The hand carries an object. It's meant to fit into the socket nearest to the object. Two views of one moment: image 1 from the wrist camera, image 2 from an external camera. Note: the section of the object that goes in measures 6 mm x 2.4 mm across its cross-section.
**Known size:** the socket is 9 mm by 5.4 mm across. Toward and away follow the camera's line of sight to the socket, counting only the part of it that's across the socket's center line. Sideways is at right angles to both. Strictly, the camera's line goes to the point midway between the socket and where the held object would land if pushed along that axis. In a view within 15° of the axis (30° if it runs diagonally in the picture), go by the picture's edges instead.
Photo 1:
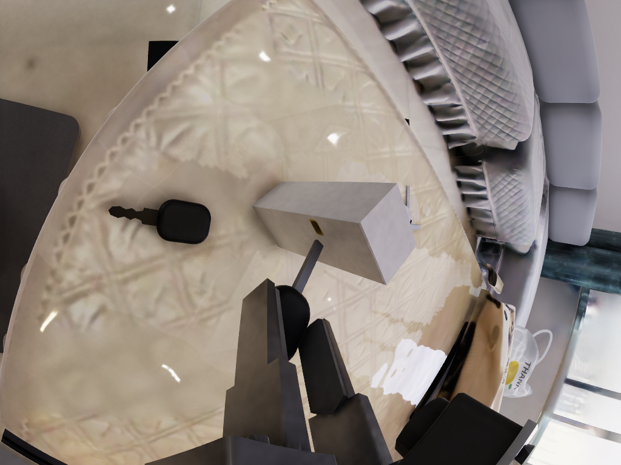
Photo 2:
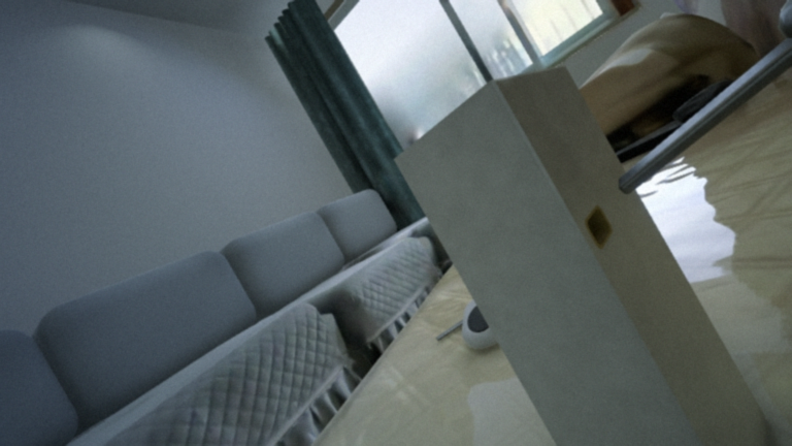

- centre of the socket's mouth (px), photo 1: (316, 227)
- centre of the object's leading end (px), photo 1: (319, 242)
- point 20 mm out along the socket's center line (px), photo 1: (290, 252)
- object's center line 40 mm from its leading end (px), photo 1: (287, 309)
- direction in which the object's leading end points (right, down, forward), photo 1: [0.38, -0.74, 0.56]
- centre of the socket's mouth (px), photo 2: (599, 226)
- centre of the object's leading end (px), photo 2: (621, 188)
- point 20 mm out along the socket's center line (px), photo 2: (728, 184)
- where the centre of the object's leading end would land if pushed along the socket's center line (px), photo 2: (594, 198)
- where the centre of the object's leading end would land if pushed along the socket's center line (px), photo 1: (326, 236)
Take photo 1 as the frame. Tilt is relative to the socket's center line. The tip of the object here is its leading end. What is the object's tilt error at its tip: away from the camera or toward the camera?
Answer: The tip is off by 12° away from the camera.
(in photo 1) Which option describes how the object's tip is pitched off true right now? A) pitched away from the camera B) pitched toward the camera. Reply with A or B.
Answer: A
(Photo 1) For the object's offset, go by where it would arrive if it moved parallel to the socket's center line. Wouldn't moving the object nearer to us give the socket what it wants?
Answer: No
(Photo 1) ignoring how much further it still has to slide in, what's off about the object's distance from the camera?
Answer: it's too close
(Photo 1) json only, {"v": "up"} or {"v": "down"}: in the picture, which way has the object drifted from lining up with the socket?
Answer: {"v": "down"}
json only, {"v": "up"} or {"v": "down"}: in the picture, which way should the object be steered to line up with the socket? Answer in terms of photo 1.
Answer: {"v": "up"}
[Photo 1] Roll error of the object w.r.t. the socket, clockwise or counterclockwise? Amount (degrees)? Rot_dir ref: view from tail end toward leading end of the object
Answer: counterclockwise, 9 degrees
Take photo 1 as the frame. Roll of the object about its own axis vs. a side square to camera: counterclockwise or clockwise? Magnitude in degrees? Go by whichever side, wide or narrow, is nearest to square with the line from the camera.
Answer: Unclear from this view: probably between 52 degrees clockwise and 12 degrees clockwise. I'd look again from closer, or from another side.
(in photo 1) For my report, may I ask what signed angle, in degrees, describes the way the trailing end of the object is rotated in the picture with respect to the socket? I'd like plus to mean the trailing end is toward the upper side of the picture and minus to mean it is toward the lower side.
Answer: -17°
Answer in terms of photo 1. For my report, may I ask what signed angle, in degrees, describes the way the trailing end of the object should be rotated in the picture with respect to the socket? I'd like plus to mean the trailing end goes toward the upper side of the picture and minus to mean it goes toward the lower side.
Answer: +17°
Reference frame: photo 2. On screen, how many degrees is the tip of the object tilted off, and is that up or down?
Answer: 20°, down
